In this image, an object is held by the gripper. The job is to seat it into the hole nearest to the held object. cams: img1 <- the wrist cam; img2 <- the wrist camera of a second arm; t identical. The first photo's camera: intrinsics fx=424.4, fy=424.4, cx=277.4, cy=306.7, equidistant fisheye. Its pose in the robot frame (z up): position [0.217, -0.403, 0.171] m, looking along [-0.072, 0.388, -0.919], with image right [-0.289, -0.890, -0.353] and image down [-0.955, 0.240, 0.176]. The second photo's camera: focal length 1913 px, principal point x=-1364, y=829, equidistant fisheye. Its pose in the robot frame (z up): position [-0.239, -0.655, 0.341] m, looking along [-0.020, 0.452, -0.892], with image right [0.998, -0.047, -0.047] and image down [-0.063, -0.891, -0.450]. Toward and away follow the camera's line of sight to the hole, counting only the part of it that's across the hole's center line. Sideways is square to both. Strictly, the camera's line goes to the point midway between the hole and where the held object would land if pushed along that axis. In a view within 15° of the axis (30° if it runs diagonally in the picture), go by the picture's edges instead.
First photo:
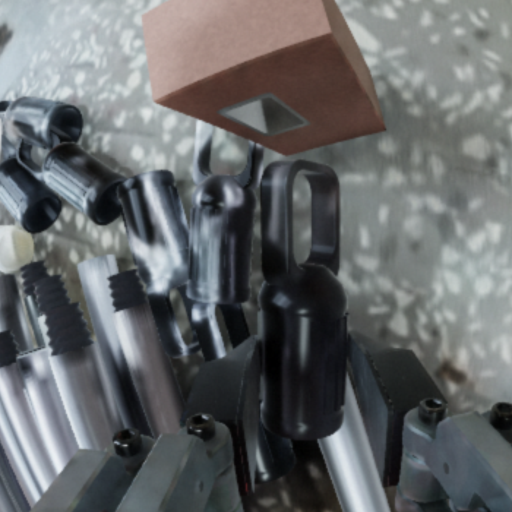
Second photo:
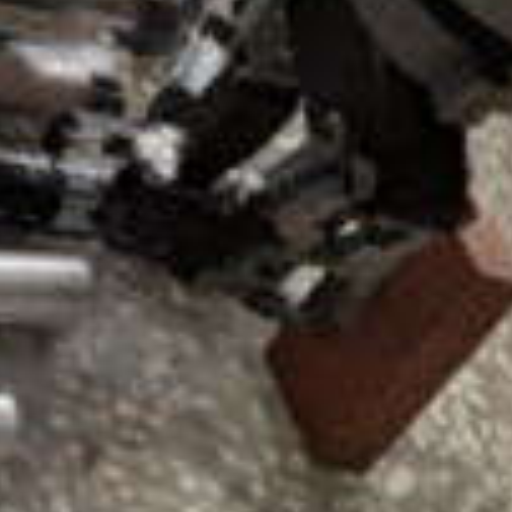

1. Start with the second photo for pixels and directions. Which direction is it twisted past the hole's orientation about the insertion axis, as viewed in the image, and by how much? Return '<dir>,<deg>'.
counterclockwise,17.9
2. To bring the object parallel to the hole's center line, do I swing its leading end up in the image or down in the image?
Up
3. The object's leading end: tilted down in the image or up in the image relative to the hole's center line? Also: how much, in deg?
Down, 8.2°
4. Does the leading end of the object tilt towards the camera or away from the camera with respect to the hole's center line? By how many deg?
Towards, 11.4°
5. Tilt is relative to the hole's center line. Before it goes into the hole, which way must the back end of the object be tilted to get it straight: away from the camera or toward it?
The back end must be tilted 11.4° toward the camera.
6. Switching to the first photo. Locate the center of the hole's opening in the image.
x=268, y=117
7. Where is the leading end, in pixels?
x=302, y=162
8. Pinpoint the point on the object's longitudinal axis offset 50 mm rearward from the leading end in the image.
x=298, y=326
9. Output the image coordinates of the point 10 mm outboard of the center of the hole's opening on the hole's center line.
x=275, y=148
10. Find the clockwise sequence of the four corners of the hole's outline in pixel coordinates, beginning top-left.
x=223, y=112, x=269, y=96, x=305, y=123, x=267, y=134
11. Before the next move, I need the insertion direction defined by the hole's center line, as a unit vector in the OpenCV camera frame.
[-0.20, -0.97, -0.11]
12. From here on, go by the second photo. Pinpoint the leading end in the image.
x=336, y=293
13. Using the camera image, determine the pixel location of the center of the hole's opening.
x=366, y=276
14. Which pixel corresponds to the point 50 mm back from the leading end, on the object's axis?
x=210, y=237
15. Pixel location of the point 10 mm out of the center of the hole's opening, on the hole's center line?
x=346, y=271
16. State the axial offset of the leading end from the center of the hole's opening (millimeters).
15.5 mm
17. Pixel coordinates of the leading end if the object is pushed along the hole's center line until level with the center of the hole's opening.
x=368, y=301
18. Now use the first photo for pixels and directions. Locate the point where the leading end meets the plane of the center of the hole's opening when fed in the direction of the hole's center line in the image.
x=291, y=114
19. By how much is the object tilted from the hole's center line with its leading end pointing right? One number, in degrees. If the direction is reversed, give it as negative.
+13.0
